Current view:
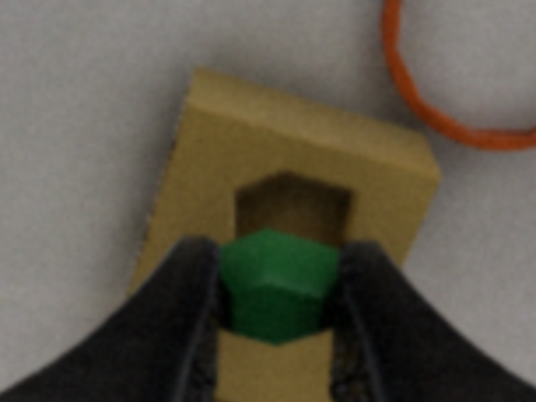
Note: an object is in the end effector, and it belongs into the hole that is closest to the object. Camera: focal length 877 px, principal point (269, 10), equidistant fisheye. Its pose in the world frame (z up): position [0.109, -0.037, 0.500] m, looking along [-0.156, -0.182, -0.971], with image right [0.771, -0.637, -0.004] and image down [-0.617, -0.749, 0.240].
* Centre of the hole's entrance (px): (291, 224)
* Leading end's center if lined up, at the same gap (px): (294, 300)
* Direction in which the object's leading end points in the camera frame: [0.01, -0.22, 0.97]
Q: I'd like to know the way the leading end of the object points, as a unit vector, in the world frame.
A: [0.00, -0.02, -1.00]
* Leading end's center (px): (275, 268)
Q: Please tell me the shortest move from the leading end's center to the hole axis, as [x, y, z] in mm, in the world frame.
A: [-1.5, -6.2, 0.0]
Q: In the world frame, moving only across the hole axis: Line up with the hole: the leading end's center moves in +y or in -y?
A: -y
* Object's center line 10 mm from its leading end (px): (274, 304)
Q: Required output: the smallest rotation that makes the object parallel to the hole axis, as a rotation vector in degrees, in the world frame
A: [1, 0, 0]
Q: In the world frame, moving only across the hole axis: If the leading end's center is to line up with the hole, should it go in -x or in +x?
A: -x
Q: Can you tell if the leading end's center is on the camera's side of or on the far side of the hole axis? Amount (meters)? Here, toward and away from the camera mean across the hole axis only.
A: Camera's side, 0.0058 m
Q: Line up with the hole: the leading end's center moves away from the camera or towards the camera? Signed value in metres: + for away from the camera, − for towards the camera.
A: +0.0058
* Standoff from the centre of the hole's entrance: 0.0252 m
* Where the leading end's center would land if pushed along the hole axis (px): (275, 195)
